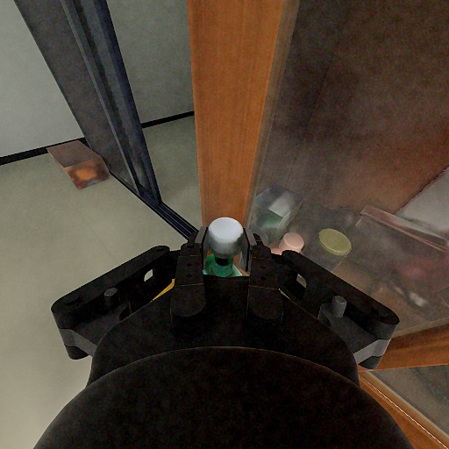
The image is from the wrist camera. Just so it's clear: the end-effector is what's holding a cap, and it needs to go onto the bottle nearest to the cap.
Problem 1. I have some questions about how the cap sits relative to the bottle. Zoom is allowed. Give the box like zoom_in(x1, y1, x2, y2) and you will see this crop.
zoom_in(180, 190, 280, 290)
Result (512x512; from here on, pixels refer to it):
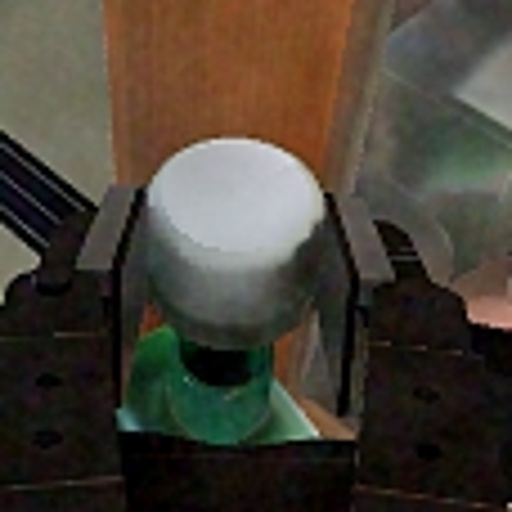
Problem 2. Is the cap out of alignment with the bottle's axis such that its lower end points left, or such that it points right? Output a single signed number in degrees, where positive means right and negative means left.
1.0
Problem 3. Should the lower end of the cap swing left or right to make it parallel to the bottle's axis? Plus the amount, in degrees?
left, 1.0°
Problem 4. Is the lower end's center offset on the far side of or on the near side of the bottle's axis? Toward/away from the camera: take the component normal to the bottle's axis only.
near side
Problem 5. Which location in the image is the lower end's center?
x=231, y=280
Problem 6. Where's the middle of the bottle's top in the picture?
x=223, y=349
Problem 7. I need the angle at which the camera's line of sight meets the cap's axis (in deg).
37.3°
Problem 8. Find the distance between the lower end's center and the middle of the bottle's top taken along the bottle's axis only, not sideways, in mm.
28.4 mm
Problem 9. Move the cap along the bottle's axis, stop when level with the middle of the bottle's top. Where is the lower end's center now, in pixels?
x=224, y=359
